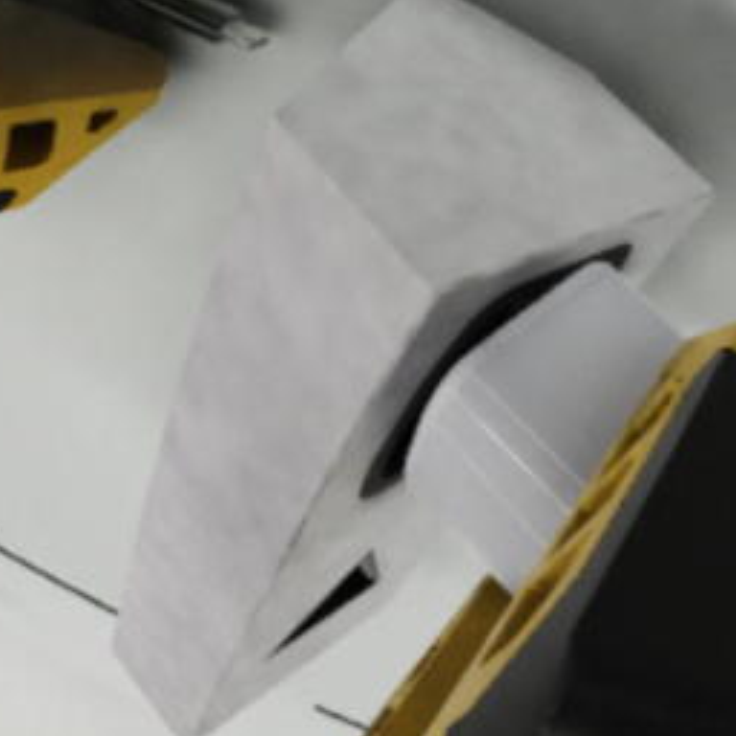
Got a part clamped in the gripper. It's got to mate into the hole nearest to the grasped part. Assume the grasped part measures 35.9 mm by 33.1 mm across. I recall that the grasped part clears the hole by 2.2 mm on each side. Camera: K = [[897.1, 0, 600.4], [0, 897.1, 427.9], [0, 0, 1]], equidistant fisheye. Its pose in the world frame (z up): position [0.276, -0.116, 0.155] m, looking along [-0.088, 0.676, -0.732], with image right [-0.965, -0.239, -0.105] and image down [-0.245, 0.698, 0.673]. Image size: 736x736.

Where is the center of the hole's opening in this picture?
(495, 372)
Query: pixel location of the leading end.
(495, 372)
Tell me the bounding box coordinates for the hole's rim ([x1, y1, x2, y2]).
[382, 264, 608, 478]
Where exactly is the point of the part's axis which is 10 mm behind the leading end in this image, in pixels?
(547, 425)
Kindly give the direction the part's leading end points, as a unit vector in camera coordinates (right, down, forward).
[-0.70, -0.71, 0.08]
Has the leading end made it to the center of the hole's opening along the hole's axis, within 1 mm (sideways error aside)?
no
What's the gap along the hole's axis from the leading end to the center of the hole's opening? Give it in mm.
4.0 mm
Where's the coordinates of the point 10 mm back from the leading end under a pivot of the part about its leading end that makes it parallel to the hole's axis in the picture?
(545, 426)
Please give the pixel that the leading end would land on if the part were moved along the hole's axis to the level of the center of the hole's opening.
(475, 351)
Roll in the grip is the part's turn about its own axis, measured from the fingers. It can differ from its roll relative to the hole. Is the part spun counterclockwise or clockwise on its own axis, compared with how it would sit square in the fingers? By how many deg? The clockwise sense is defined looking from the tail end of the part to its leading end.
15 degrees counterclockwise
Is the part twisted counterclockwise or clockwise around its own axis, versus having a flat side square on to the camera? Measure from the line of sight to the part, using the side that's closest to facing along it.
clockwise
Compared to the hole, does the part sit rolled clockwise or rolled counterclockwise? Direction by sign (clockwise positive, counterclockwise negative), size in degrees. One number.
-20
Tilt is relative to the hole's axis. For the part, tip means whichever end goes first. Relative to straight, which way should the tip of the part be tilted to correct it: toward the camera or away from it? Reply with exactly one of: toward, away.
away
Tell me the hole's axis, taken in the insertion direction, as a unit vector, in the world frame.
[0.82, -0.27, -0.50]
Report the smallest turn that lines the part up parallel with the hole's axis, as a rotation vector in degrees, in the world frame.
[1, 3, 0]
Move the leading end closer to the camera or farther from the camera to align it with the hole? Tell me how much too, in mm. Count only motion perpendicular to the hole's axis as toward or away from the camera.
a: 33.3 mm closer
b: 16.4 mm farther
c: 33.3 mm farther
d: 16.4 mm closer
b
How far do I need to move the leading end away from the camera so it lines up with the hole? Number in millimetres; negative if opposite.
16.4
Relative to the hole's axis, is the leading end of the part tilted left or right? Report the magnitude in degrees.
2 degrees left
